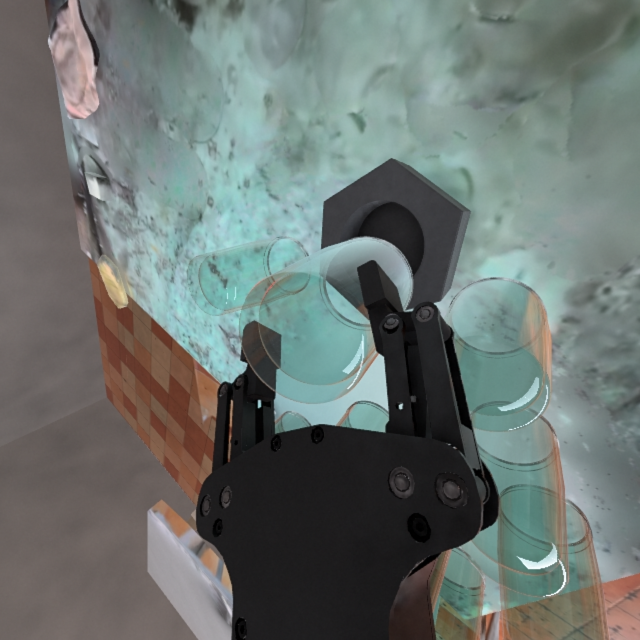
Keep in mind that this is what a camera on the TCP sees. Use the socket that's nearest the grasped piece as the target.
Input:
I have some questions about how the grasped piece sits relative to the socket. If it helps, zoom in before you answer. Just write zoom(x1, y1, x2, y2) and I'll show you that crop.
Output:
zoom(170, 120, 460, 410)
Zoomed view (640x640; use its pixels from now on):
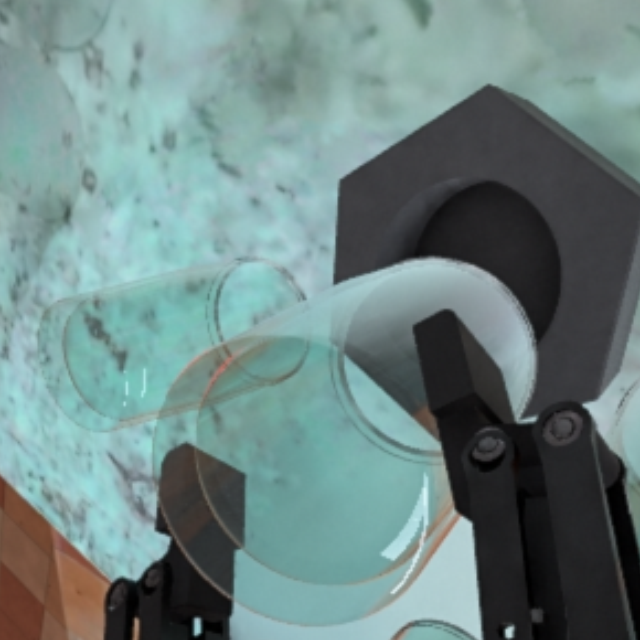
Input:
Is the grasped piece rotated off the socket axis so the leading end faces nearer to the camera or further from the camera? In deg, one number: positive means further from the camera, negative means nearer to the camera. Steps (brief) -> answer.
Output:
If it were straight, the grasped piece would be seen about 27° from end-on
It's seen about 17° from end-on
Its rear end leans 27 - 17 = 10° nearer to the camera, so its leading end points further from the camera
=> 10
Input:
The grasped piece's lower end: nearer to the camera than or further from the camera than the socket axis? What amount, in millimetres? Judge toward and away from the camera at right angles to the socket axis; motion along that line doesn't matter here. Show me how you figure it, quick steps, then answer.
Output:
Leading end at (431, 362), socket at (459, 283)
Gap along the axis ≈ 24.8 mm
Pushed straight in, it lands at (460, 347)
Its miss has a component of 21.4 px further from the camera
Scale that way ≈ 2.74 px/mm
Offset = 21.4 / 2.74 = 7.8 mm
=> further, 7.8 mm
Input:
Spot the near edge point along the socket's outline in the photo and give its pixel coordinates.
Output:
(555, 241)
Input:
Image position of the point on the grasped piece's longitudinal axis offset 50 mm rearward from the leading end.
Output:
(386, 401)
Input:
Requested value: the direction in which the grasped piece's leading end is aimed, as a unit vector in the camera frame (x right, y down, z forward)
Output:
[0.37, -0.31, 0.87]
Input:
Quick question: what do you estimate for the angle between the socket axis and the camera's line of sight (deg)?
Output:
22°
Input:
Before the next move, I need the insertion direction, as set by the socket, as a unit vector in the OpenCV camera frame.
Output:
[0.54, -0.31, 0.78]
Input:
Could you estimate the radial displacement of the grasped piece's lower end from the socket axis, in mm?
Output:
21.9 mm
